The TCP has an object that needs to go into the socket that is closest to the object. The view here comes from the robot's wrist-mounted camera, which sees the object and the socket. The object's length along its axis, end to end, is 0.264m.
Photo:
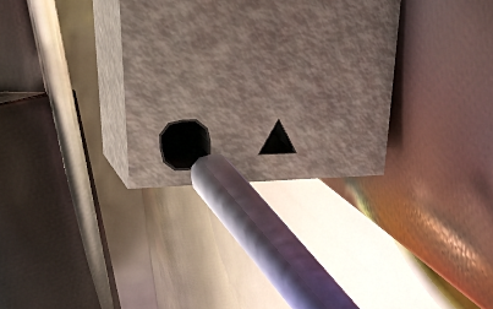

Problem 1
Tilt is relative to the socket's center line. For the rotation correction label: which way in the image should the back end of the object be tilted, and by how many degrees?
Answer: Left, 4.0°
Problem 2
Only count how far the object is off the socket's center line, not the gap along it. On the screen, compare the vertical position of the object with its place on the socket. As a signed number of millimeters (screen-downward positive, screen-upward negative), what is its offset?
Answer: +1.4 mm
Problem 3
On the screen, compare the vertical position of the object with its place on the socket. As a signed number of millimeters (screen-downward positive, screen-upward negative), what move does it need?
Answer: -1.4 mm
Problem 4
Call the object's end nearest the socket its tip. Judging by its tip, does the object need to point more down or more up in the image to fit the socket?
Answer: down
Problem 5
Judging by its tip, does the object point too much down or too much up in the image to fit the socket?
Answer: up
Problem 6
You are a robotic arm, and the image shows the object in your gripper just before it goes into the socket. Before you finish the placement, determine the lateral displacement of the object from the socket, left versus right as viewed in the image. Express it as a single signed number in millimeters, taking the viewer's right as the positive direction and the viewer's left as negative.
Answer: +0.8 mm
